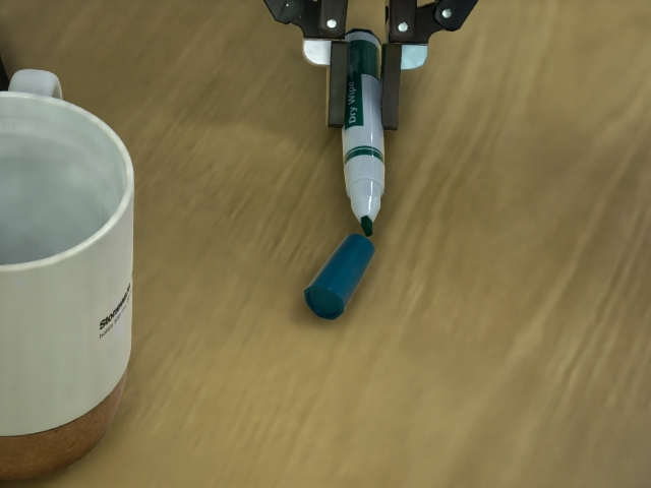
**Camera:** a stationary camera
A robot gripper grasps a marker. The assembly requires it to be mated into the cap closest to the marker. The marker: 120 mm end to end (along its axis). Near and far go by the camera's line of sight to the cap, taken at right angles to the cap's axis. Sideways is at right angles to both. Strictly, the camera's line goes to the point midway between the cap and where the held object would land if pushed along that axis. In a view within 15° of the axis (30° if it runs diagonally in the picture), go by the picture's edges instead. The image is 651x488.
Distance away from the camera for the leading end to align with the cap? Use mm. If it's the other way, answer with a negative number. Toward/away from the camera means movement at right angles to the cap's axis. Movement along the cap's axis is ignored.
0.6
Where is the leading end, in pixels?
[368, 234]
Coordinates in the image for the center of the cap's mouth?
[359, 246]
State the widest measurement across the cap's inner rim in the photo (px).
32
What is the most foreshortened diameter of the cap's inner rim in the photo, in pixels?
21
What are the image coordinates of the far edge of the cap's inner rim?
[353, 255]
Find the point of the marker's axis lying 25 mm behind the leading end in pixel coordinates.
[366, 191]
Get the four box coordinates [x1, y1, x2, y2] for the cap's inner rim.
[345, 234, 374, 259]
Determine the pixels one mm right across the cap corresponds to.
2.5
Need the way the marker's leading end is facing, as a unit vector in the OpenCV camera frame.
[0.01, 0.71, -0.70]
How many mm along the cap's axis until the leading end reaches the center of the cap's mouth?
7.9 mm
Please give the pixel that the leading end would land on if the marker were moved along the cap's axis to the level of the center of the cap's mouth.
[360, 246]
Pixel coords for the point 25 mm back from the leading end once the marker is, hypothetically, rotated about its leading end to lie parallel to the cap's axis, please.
[392, 196]
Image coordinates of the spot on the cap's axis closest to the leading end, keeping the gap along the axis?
[367, 234]
